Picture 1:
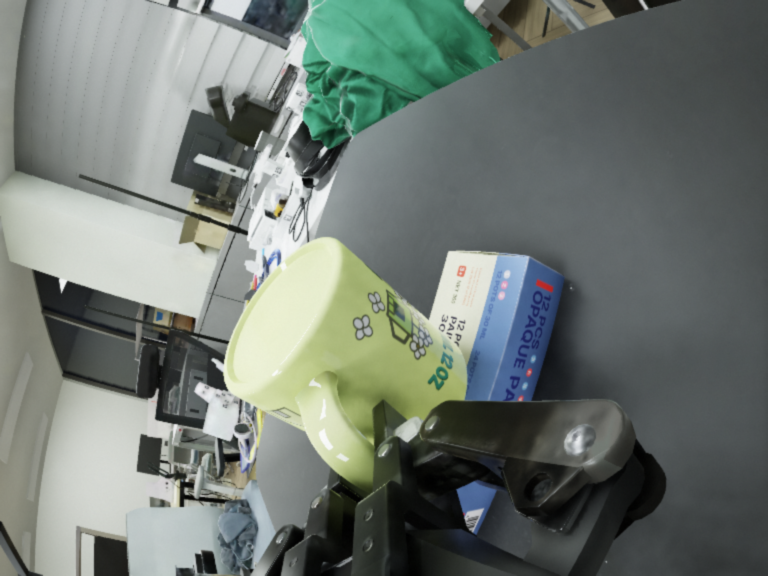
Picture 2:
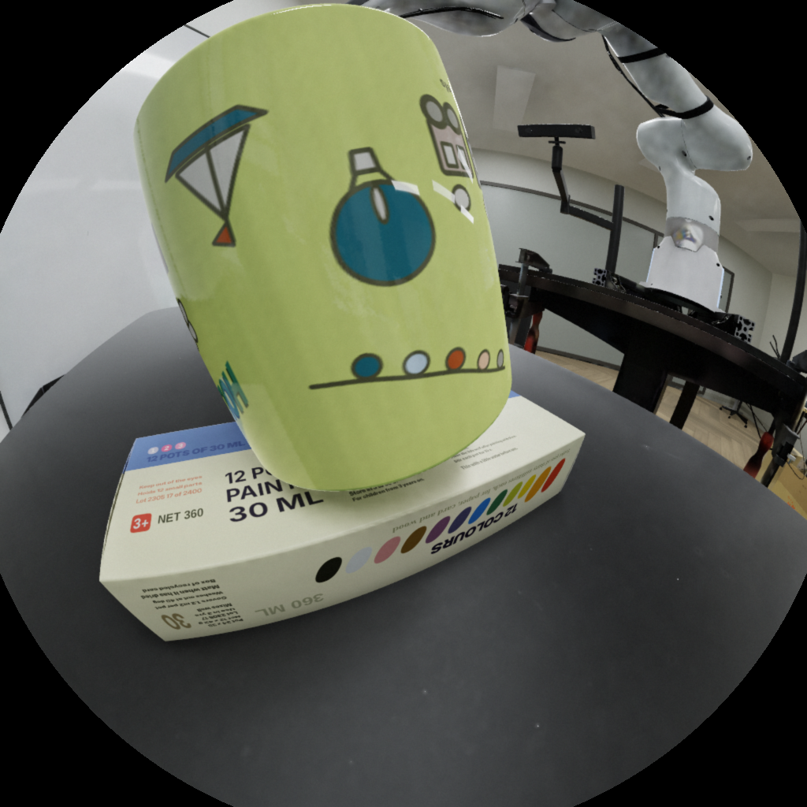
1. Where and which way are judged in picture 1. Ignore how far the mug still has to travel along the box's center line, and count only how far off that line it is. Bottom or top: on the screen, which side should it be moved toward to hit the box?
bottom
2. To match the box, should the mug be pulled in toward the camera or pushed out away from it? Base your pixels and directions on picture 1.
Pulled in
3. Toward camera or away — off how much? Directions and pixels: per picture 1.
3.1 mm away from the camera.
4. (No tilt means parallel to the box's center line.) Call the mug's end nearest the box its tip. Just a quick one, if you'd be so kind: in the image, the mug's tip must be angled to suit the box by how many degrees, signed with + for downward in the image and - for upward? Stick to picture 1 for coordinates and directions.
-18°
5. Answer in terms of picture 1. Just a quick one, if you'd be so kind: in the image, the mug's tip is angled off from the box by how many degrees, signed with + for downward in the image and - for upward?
+18°
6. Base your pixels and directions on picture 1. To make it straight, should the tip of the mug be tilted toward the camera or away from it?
The tip should be tilted 11° toward the camera.
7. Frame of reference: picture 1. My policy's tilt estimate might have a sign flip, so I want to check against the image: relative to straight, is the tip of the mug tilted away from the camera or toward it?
The tip is tilted away from the camera.
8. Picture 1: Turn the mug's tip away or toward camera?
toward
